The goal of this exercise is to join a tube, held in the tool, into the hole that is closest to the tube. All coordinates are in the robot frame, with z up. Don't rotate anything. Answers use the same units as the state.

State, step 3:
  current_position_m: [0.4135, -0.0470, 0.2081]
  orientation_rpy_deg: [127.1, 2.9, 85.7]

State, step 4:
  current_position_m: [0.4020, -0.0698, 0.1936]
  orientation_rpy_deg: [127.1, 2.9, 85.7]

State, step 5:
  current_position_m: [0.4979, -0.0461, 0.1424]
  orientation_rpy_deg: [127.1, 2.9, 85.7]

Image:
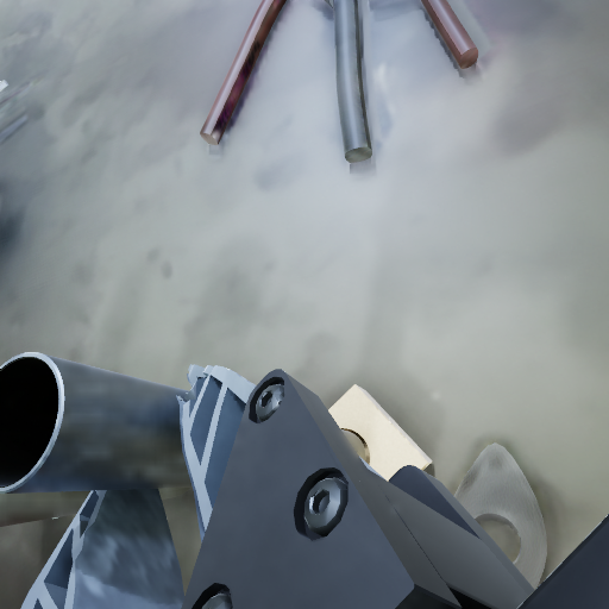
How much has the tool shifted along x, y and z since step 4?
[0.0959, 0.0237, -0.0512]
